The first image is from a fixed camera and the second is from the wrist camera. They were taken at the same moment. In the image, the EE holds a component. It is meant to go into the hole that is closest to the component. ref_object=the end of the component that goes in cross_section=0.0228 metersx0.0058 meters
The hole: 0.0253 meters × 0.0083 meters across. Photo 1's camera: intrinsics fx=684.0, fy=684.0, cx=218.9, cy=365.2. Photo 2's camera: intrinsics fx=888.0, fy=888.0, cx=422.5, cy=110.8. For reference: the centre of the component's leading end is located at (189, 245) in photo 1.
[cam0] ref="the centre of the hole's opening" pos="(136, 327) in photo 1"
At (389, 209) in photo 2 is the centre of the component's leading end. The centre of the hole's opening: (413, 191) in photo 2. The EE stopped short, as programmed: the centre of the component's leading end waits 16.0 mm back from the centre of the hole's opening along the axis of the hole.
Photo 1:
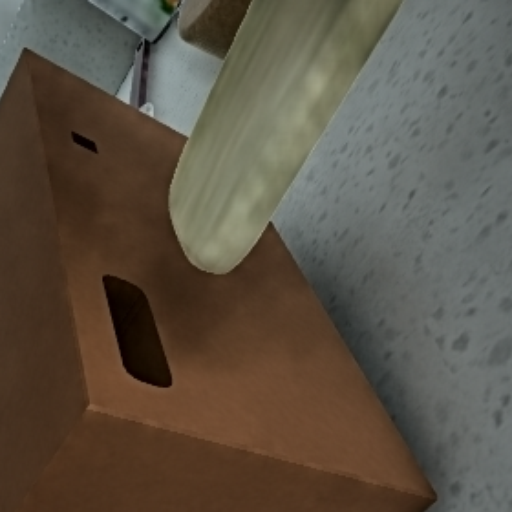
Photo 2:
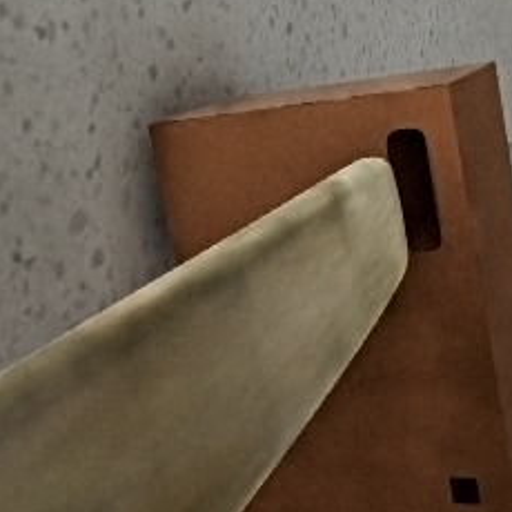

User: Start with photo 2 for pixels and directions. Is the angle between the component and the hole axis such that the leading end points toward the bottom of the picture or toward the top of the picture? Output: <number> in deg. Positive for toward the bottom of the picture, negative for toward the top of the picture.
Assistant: 3

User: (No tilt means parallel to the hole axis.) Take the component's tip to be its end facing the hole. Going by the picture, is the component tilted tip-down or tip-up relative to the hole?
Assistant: tip-down

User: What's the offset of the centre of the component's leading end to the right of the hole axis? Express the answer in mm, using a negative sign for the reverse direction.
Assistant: 0.6

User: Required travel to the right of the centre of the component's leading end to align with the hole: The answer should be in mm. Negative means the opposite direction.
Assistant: -0.6

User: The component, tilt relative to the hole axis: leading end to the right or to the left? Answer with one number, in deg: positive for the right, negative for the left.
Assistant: -7

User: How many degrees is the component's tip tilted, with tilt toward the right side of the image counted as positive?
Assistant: -7°

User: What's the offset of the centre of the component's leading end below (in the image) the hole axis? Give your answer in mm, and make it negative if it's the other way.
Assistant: -0.7
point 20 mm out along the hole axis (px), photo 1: (208, 222)
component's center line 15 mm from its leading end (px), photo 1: (241, 152)
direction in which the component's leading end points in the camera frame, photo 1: [-0.46, 0.70, 0.55]
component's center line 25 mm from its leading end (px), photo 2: (352, 245)
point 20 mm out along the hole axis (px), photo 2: (378, 219)
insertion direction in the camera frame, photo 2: [0.30, -0.17, 0.94]
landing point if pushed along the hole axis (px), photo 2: (416, 188)
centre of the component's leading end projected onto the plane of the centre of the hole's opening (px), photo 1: (132, 328)
